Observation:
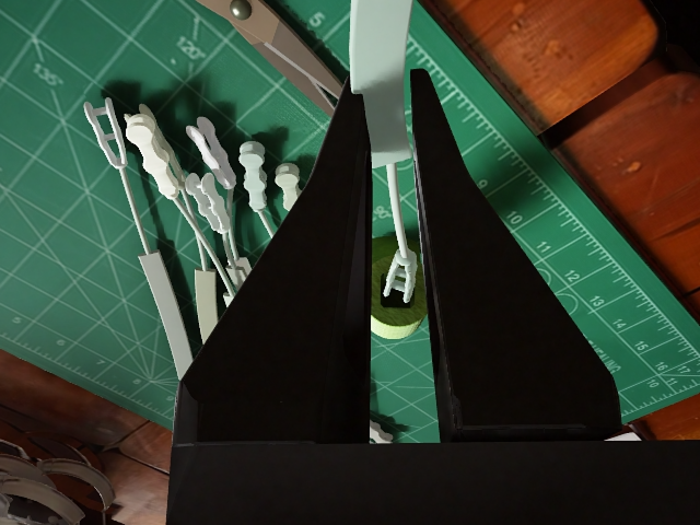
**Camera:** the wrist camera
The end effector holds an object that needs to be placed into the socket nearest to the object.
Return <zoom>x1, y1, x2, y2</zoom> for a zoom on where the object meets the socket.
<zoom>340, 250, 450, 360</zoom>
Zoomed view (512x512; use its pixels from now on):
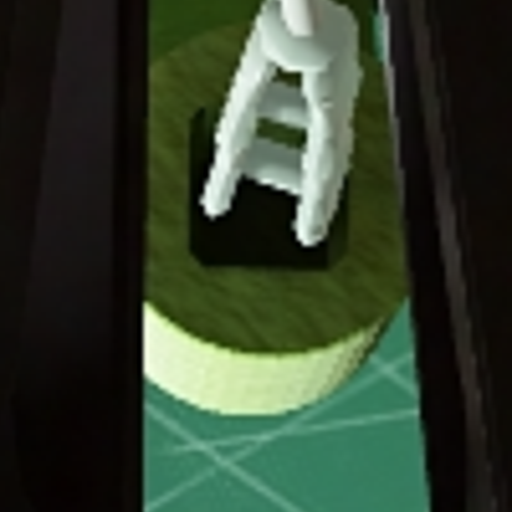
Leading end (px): [275, 186]
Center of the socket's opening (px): [269, 186]
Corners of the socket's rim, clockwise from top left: [190, 103], [350, 107], [349, 270], [187, 266]
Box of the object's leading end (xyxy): [203, 127, 340, 243]
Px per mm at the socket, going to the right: 12.2
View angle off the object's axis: 20°
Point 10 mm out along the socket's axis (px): [276, 161]
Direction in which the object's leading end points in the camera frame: [-0.03, 0.37, 0.93]
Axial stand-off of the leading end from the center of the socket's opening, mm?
Can't tell exactly from nearly end-on: roughly 0 to 23 mm. A side view would help.
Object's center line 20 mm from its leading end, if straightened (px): [290, 130]
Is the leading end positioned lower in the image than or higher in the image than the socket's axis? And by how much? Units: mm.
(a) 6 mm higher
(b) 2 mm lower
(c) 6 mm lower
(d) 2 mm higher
b
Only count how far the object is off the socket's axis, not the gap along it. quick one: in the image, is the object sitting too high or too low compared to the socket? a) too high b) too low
b
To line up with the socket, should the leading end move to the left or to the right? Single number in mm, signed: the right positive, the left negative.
0
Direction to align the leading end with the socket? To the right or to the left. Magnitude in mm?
0 mm
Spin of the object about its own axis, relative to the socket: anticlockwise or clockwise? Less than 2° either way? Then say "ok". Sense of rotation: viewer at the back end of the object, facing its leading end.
Clockwise
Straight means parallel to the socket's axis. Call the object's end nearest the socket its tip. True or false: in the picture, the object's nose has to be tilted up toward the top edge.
True
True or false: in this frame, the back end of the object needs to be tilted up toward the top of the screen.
False
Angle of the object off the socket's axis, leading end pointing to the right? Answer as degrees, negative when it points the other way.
-3
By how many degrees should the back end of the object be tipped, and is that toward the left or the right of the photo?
3°, toward the left.
